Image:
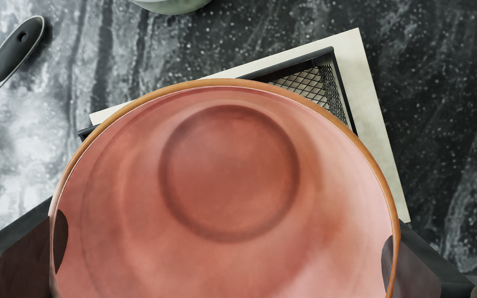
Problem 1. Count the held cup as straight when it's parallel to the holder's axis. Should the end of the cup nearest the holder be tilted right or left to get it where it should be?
right
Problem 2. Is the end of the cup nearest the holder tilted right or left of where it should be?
left
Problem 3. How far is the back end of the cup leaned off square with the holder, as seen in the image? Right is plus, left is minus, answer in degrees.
4°
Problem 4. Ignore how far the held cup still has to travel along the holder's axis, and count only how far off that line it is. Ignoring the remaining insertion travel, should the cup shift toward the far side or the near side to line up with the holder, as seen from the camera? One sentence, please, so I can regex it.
It should shift toward the far side.
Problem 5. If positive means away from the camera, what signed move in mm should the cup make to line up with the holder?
+11.2 mm
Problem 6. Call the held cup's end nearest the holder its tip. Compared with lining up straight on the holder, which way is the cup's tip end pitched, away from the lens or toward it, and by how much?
Away from the lens, 3°
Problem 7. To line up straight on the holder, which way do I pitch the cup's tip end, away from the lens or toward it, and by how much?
Toward the lens, 3°
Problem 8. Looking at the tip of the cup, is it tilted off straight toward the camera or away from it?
Away
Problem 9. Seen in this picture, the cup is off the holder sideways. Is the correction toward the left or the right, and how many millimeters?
Toward the right, 6.5 mm
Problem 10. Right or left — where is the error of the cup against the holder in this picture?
Left
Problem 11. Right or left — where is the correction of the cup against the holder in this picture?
Right
